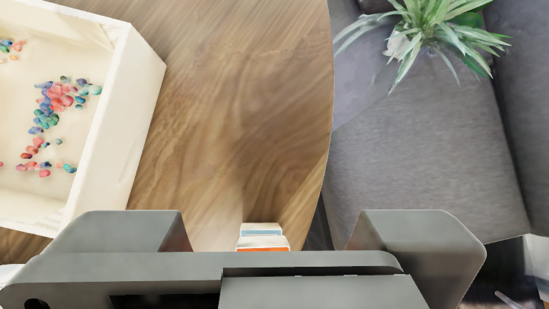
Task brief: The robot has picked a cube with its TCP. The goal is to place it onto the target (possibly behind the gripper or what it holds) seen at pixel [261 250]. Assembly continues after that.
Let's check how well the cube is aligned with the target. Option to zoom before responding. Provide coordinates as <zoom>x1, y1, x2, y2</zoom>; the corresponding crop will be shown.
<zoom>210, 199, 320, 309</zoom>
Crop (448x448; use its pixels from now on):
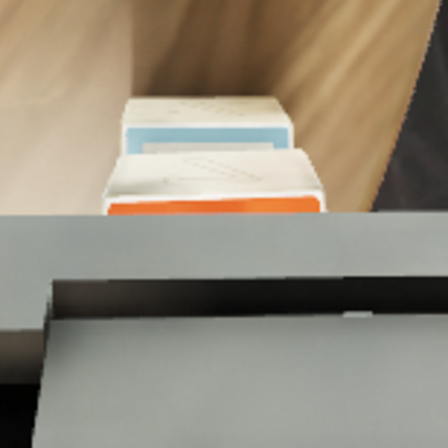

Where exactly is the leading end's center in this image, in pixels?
(214, 247)

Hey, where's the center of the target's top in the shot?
(209, 208)

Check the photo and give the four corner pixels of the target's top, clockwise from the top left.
(125, 127), (292, 123), (294, 289), (125, 294)

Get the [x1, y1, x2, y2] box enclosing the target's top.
[125, 123, 294, 294]

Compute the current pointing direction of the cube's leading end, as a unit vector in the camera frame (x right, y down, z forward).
[-0.05, 0.08, 1.00]

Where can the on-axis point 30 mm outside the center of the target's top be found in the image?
(211, 270)

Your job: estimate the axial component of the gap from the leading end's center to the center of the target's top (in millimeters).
14.3

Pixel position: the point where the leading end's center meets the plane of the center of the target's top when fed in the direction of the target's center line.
(213, 220)

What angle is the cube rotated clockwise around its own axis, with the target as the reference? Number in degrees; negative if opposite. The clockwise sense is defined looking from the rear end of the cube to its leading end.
-1

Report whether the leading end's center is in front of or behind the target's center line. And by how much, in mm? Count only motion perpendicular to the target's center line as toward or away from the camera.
2.0 mm behind

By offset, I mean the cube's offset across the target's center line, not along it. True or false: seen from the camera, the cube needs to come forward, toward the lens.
True
